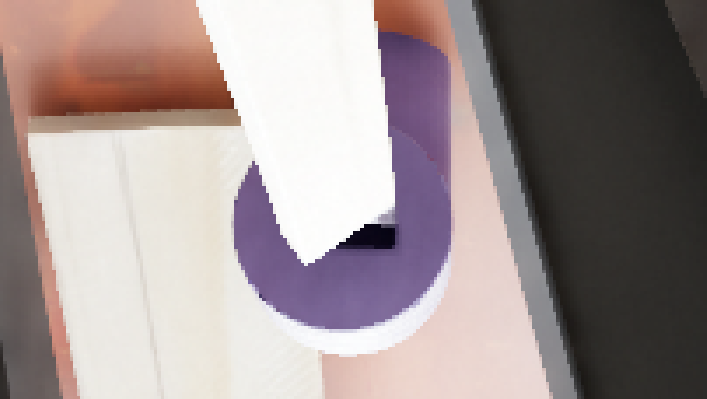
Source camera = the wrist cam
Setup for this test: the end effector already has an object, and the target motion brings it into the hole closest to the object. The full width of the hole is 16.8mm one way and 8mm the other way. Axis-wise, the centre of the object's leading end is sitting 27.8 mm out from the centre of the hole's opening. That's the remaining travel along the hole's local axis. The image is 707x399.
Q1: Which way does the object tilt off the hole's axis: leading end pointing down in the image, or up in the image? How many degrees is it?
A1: Up, 1°
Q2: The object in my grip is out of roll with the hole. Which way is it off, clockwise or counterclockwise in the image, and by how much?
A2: Counterclockwise, by 37°.
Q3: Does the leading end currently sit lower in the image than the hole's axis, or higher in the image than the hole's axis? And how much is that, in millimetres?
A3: Lower, 4.8 mm
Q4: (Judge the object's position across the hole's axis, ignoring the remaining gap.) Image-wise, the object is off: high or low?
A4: Low
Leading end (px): (338, 216)
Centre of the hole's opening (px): (342, 221)
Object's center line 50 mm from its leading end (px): (317, 136)
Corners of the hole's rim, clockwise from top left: (288, 195), (397, 197), (396, 249), (286, 246)
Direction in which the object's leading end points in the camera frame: [0.06, 0.25, 0.97]
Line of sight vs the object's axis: 11°
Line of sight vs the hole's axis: 12°
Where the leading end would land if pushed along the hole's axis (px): (348, 252)
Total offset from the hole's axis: 4.8 mm
